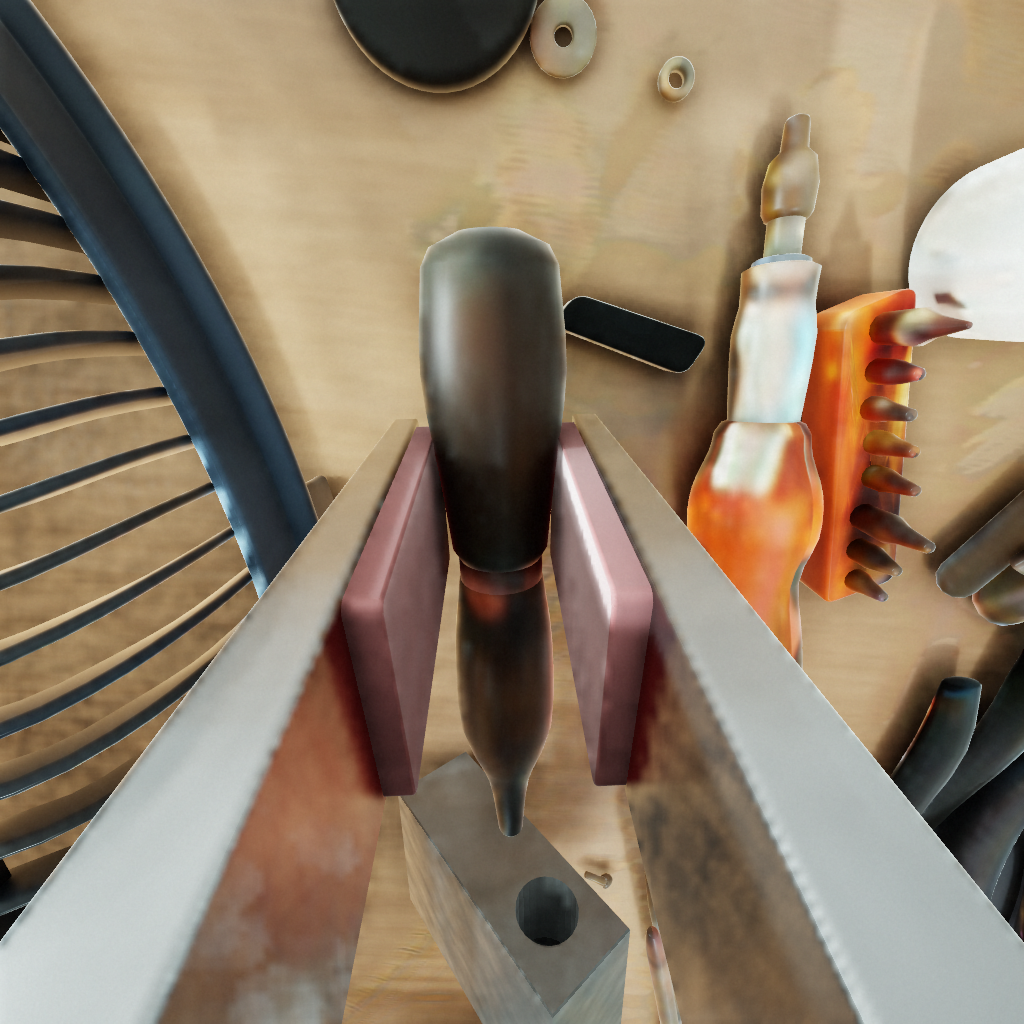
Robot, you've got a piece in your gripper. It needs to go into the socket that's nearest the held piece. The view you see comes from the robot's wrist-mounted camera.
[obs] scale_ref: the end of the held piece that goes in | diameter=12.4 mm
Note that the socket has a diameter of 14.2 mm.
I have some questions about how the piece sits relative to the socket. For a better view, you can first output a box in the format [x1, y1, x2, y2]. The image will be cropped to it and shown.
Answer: [210, 554, 680, 1024]
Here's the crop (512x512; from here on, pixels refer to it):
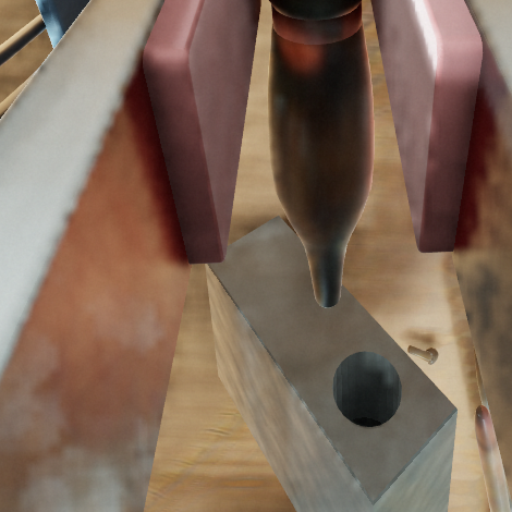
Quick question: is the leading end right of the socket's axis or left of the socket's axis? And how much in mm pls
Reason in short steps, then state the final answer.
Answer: Leading end at (327, 299), socket at (367, 386)
Gap along the axis ≈ 28.7 mm
Pushed straight in, it lands at (329, 404)
Its miss has a component of 37.3 px left
Scale that way ≈ 4.92 px/mm
Offset = 37.3 / 4.92 = 7.6 mm
Final answer: 7.6 mm left
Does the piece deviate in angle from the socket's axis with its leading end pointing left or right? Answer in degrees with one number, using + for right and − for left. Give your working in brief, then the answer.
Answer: Leading end at (327, 299)
50 mm back along its center line: (319, 65)
If it were straight, that would be at (323, 59)
The difference has a component of 2.9 px left
At about 6.62 px/mm, that's 2.9 / 6.62 = 0.4 mm
Its rear end leans asin(0.4 / 50) = 0° that way
Final answer: 0
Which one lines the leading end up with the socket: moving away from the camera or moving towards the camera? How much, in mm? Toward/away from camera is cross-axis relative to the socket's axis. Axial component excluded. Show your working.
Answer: Leading end at (327, 299), socket at (367, 386)
Gap along the axis ≈ 28.7 mm
Pushed straight in, it lands at (329, 404)
Its miss has a component of 18.2 px towards the camera
Scale that way ≈ 5.45 px/mm
Offset = 18.2 / 5.45 = 3.3 mm
Final answer: 3.3 mm away
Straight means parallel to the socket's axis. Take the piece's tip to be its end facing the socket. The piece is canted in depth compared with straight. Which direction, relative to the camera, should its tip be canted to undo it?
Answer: Toward the camera
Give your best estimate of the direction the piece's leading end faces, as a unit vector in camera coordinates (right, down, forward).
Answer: [0.02, 0.93, 0.36]
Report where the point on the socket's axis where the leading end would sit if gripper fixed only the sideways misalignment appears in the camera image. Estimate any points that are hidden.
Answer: (368, 283)
